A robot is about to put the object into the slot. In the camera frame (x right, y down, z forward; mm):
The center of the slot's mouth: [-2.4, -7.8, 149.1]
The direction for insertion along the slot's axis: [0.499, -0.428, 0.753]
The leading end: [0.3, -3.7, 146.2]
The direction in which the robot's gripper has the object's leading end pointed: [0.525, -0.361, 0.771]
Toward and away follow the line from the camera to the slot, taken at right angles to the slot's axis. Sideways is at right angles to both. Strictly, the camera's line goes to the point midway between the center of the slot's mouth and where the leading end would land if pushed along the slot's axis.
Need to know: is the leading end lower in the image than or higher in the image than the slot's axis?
Lower
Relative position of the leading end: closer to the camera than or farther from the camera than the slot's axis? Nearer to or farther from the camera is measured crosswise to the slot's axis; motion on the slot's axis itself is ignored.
Closer
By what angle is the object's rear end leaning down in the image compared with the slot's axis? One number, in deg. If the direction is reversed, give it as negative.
-4
